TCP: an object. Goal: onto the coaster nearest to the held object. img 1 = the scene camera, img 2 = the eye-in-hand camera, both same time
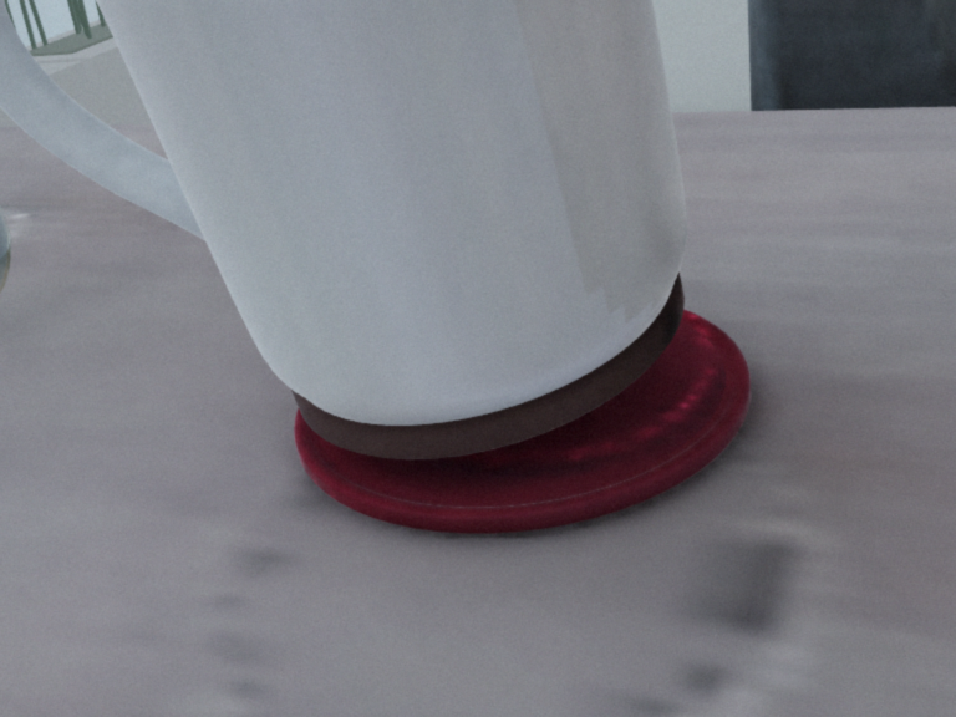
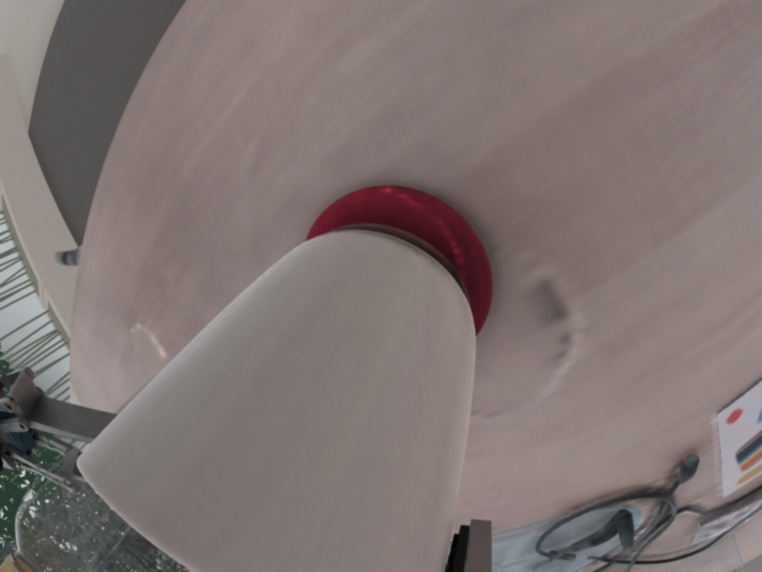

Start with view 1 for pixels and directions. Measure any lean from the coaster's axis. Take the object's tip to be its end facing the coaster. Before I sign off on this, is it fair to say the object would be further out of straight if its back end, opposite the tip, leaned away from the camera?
No
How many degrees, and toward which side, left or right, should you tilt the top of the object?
8 degrees, right
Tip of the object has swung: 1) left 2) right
2
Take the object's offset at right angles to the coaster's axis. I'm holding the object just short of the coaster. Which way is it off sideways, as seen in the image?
Left.
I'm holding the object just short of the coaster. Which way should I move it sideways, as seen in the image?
Right.
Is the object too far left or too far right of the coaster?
left
